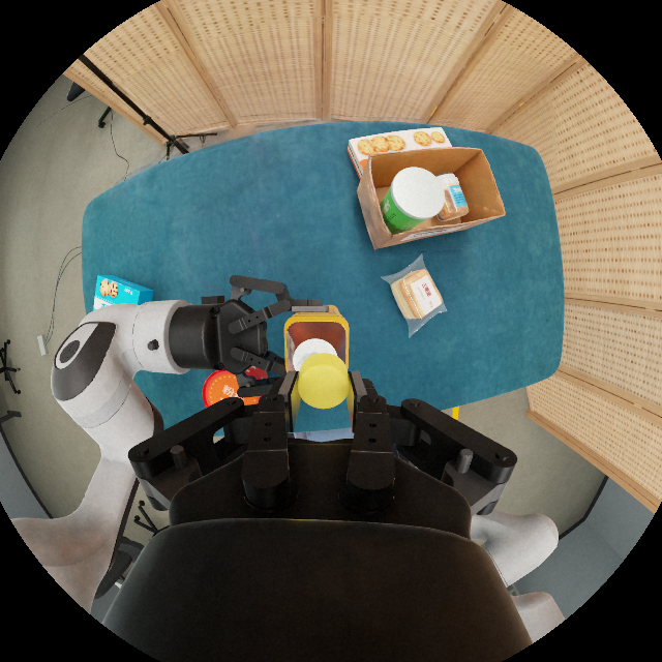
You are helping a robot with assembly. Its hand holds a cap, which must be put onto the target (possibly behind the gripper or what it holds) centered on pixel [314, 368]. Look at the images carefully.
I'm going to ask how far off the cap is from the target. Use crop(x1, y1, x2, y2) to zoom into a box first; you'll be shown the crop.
crop(260, 320, 370, 430)
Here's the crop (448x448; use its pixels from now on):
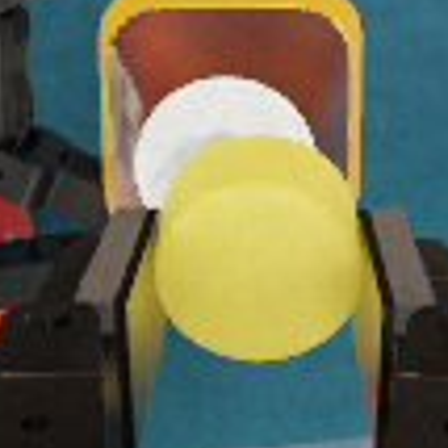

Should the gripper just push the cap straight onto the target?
No. Tilt the cap's rear end 9° to the near side, pivoting on its leading end. Move the cap 5.9 mm left and 2.0 mm to the near side. Then push it straight on.

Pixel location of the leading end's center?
(258, 222)

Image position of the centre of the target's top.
(223, 196)

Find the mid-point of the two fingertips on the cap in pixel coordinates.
(259, 284)

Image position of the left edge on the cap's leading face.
(160, 217)

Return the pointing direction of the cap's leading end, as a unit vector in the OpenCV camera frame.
[-0.03, -0.32, 0.95]

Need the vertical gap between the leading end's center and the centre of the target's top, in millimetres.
6.3

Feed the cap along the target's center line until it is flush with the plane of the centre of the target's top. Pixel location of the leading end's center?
(258, 210)

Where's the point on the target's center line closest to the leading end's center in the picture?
(222, 209)
